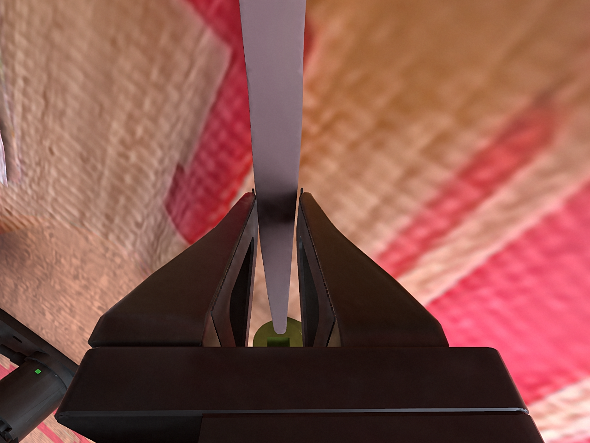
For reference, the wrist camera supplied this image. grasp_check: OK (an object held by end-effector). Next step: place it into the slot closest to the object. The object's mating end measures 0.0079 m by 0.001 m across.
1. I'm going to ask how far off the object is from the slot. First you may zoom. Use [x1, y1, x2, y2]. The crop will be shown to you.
[210, 270, 310, 370]
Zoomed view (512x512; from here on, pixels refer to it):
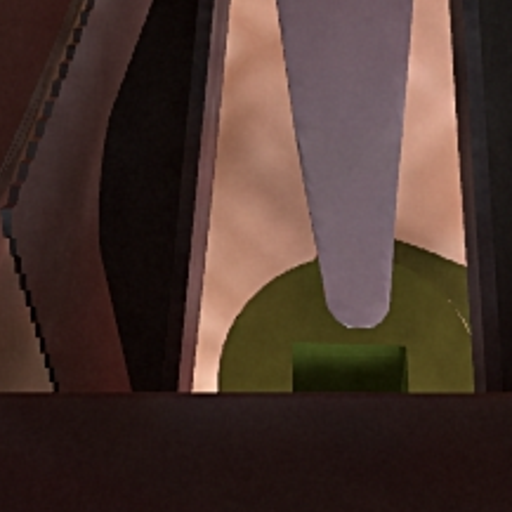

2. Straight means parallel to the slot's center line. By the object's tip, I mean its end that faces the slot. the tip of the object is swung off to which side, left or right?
right

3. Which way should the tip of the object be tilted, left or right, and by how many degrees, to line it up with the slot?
Left, 4 degrees

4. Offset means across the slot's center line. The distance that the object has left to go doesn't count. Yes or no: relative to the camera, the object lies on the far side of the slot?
Yes

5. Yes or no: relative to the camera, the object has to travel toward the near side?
Yes

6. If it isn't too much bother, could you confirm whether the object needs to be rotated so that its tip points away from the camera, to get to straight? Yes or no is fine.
Yes

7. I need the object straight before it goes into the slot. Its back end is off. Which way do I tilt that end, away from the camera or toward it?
Toward the camera.

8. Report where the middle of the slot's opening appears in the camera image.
[350, 370]

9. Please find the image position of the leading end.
[358, 326]

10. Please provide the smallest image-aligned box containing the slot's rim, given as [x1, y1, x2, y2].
[288, 342, 409, 399]

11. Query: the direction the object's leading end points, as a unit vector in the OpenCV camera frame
[-0.02, 0.84, 0.54]

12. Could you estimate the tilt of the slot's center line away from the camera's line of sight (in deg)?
28

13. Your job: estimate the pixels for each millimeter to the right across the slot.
9.2

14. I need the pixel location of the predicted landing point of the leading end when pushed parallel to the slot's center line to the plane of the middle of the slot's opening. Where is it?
[355, 354]

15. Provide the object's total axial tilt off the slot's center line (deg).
8
